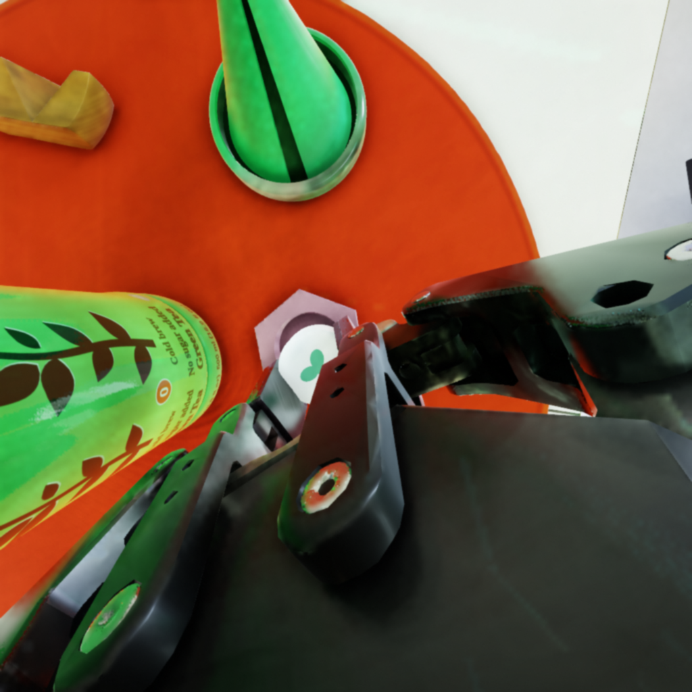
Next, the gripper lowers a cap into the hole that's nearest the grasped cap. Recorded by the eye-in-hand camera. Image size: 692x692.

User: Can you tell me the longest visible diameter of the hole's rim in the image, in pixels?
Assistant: 72 px
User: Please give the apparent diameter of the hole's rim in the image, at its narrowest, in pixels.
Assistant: 71 px
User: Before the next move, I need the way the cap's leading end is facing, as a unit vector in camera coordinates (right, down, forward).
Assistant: [-0.01, -0.18, 0.98]
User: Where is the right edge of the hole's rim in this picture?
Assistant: (345, 348)
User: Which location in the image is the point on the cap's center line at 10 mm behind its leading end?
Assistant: (318, 364)
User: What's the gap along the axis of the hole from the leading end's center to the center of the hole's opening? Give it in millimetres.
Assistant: Can't tell exactly from nearly end-on: probably 0 to 12 mm. A look from the side would help.
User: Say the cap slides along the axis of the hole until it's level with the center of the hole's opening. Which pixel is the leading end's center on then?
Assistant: (321, 357)
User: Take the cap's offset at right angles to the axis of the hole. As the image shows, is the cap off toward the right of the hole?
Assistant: Yes
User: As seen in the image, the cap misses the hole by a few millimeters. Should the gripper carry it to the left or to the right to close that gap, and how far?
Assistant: To the left, 5.0 mm
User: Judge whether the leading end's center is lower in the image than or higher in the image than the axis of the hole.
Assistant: lower
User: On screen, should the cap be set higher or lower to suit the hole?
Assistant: higher
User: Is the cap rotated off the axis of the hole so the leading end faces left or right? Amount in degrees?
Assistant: left, 2 degrees
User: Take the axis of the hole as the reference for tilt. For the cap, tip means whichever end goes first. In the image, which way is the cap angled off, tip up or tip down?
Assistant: Tip up
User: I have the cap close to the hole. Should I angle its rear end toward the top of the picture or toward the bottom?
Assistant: Top
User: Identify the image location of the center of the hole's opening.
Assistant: (309, 348)
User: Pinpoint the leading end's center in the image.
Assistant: (320, 359)
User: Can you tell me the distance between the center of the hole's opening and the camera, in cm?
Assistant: 14.3 cm
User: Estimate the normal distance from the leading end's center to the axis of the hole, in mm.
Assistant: 6.5 mm
